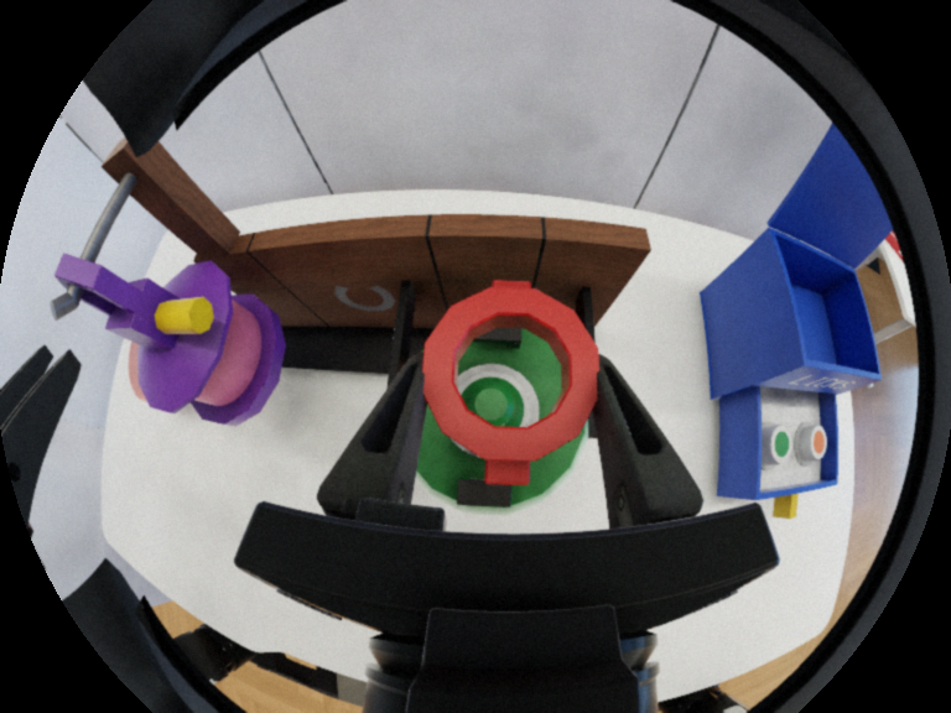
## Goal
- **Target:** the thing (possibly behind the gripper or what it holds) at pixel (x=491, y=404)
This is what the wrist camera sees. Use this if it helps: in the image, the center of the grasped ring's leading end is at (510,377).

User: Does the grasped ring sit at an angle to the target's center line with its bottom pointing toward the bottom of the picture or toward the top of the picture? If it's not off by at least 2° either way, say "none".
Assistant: none

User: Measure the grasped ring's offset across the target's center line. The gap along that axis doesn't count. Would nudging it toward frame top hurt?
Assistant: Yes

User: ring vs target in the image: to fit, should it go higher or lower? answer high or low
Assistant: low
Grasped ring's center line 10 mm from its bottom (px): (511,371)
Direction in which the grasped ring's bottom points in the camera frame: [0.03, 0.28, 0.96]
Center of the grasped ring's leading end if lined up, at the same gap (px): (491,396)
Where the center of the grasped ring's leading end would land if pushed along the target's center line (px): (507,387)
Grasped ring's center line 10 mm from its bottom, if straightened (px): (511,370)
